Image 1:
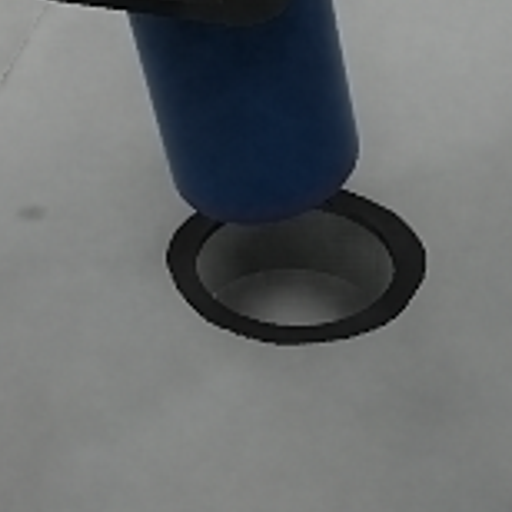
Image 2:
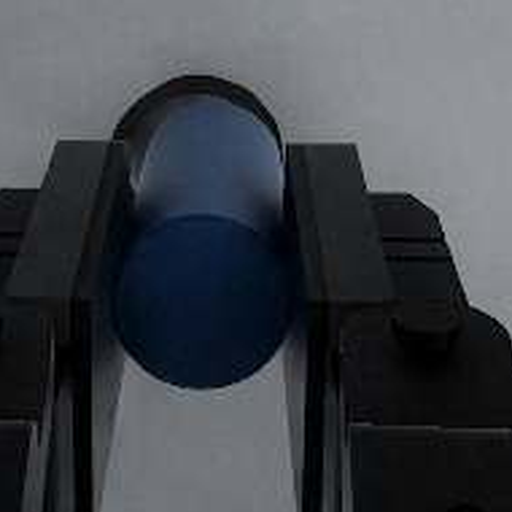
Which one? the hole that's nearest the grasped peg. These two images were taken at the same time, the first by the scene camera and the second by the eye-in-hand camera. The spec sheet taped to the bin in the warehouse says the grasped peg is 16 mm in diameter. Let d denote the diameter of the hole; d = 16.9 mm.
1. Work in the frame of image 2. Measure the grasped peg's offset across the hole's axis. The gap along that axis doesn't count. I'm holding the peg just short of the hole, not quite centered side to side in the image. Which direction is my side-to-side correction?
Leftward.

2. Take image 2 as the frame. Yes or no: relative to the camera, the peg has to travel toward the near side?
No

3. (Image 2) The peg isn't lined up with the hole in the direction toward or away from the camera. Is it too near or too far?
Too near

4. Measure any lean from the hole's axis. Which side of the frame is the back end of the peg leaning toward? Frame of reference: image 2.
Left

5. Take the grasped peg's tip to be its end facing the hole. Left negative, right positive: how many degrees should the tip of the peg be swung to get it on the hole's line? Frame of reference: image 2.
-6°

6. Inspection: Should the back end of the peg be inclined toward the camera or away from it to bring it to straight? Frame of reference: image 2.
The back end should be inclined 11° away from the camera.

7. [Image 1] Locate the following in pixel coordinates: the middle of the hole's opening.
(295, 260)

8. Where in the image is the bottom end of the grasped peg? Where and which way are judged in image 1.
(265, 159)

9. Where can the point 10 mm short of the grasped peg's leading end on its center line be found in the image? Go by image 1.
(245, 72)

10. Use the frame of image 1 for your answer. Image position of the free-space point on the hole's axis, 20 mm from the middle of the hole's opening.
(301, 68)

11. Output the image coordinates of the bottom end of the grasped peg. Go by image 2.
(213, 166)

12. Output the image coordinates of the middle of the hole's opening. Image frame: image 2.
(195, 159)

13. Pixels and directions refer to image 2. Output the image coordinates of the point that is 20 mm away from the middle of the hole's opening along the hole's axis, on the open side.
(220, 226)

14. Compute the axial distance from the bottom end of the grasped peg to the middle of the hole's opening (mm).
9.8

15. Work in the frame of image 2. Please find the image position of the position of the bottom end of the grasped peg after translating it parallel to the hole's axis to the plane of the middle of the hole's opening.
(201, 136)

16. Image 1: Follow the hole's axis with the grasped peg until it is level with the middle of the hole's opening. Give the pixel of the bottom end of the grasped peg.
(263, 250)

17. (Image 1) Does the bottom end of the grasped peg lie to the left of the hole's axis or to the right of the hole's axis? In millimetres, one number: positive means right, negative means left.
-2.8

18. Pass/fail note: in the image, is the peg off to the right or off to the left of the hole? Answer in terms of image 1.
Off to the left
